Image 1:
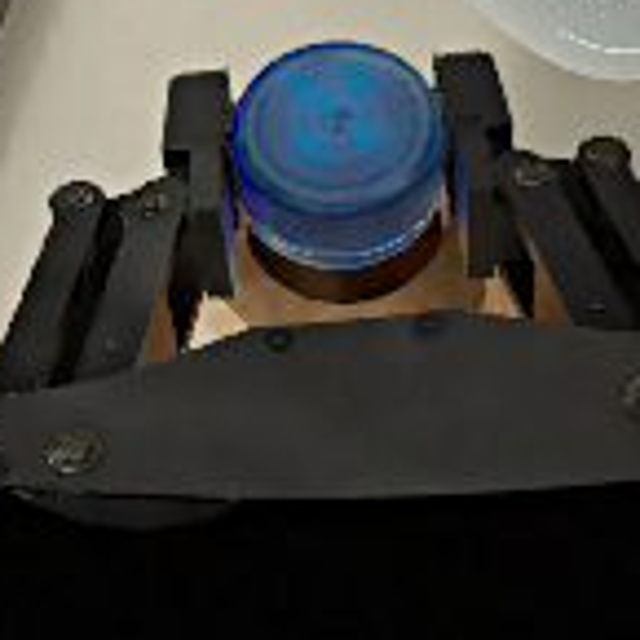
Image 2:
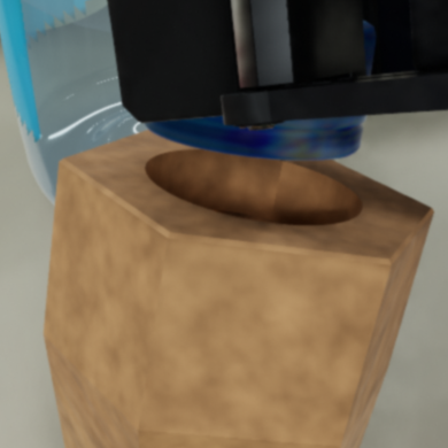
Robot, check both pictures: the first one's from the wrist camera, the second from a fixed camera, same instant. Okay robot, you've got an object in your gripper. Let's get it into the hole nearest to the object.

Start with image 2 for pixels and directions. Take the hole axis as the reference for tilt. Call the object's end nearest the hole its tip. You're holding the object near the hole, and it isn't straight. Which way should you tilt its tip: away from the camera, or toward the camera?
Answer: away

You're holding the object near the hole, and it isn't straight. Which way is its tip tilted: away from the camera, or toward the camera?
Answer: toward

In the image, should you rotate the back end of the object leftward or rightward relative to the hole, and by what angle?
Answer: Rightward, 4°

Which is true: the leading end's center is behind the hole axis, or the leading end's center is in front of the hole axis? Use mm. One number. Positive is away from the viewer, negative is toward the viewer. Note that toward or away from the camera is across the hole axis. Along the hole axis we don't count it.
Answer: 0.5

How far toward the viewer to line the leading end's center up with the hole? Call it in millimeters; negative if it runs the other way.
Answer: 0.5

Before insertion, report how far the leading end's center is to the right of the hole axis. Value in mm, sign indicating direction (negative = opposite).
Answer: -1.8
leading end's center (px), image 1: [339, 180]
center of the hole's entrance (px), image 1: [344, 209]
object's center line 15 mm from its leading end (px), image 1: [337, 127]
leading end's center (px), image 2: [251, 134]
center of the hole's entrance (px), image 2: [254, 183]
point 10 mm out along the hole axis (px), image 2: [267, 116]
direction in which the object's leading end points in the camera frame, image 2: [-0.11, 0.91, 0.40]
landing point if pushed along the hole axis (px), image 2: [242, 180]
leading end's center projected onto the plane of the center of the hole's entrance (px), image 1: [341, 199]
